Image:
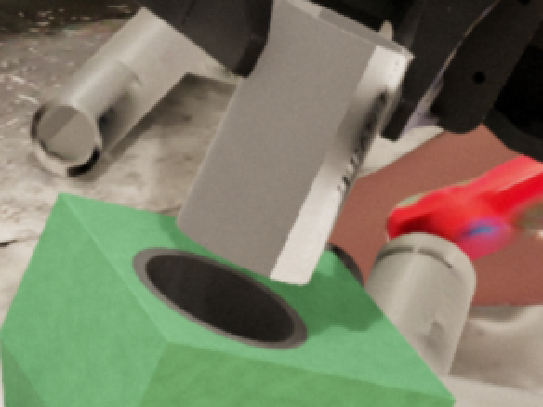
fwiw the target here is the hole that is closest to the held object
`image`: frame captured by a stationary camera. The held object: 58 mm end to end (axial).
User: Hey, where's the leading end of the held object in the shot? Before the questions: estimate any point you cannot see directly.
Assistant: (241, 253)

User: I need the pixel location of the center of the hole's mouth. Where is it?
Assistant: (220, 298)

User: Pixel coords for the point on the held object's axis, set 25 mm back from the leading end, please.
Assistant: (286, 155)

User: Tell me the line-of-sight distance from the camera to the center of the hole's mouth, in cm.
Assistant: 89.0 cm

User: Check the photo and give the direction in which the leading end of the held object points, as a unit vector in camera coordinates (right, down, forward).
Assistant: [-0.41, 0.90, 0.15]

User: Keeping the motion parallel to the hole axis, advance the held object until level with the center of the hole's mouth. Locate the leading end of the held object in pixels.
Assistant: (214, 313)

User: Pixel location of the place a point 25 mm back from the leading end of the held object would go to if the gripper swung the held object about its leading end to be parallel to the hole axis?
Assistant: (284, 158)

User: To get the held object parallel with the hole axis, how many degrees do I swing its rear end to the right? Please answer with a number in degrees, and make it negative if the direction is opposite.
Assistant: 0

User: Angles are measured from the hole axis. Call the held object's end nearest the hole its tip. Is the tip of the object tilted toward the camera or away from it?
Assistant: toward

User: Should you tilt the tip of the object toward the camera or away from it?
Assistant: away

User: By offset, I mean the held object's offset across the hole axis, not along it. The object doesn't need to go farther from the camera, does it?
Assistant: Yes, it does.

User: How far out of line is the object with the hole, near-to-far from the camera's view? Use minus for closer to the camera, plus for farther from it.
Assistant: -11 mm
